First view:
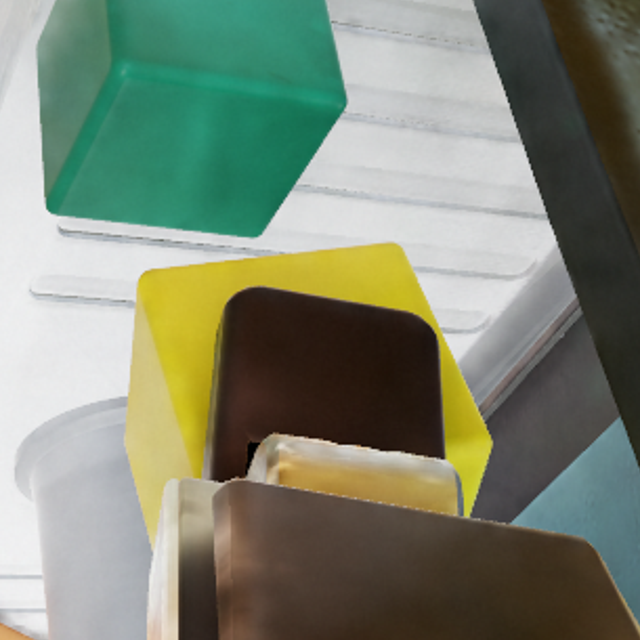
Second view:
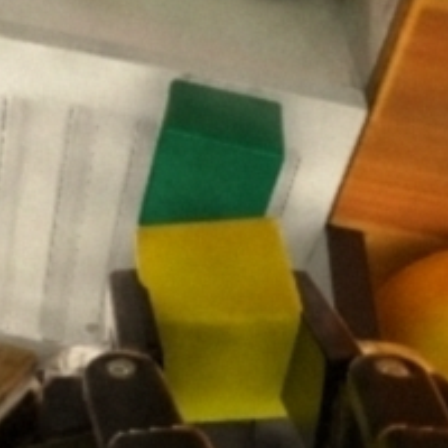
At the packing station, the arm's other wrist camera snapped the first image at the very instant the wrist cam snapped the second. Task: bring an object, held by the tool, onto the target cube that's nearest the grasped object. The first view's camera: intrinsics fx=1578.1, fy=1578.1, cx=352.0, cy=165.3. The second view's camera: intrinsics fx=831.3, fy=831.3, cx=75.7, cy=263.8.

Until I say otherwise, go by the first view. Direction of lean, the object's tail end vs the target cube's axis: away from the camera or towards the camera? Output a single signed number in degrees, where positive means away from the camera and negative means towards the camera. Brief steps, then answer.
If it were straight, the object would be seen about 60° from end-on
It's seen about 51° from end-on
Its tail end leans 60 - 51 = 9° towards the camera, so its leading end points away from the camera
Answer: -9
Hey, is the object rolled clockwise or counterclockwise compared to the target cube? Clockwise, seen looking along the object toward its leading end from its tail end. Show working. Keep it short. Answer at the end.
Across its leading end, its midline runs from x=126, y=357 to x=382, y=323
Matched to the target cube, that would run from x=132, y=334 to x=373, y=344
So it's rolled about 14° counterclockwise
Answer: counterclockwise
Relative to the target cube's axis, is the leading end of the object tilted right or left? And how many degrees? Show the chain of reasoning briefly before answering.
Leading end at x=258, y=339
10 mm back along its center line: x=281, y=408
If it were straight, that would be at x=271, y=418
The difference has a component of 11.7 px right
At about 9.24 px/mm, that's 11.7 / 9.24 = 1.3 mm
Its tail end leans asin(1.3 / 10) = 7° that way, so its leading end points left
Answer: left, 7 degrees
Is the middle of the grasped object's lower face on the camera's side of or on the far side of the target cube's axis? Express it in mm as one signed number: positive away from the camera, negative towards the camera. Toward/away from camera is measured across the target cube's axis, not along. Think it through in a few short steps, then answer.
The first view: leading end at x=258, y=339, target cube at x=196, y=164
The second view: leading end at x=204, y=272, target cube at x=208, y=195
Let g be the gap along the axis, d the offset away from the first view's camera, and s the offset to the right in the first view
s ≈ 3.7 mm
In the first view it looks 20.6 mm out along the axis: 0.8 g + 0.6 d - 0.01 s = 20.6
In the second view it looks 0.7 mm across the axis (right is positive): -0.96 d + 0.28 s = 0.7
Solving: g = 25.5 mm, d = 0.4 mm
Answer: 0.4
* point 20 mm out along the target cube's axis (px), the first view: x=218, y=302
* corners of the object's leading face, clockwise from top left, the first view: x=135, y=264, x=404, y=233, x=362, y=404, x=119, y=440
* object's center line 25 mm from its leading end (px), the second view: x=219, y=358
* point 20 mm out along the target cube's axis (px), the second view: x=203, y=243
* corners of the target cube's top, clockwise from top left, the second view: x=161, y=127, x=288, y=157, x=250, y=257, x=135, y=230
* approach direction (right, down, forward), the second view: [0.18, -0.59, 0.79]
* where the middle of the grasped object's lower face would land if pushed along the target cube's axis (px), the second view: x=209, y=208
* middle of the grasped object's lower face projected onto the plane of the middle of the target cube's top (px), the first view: x=227, y=161
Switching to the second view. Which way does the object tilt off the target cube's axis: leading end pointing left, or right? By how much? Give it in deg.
left, 10 degrees
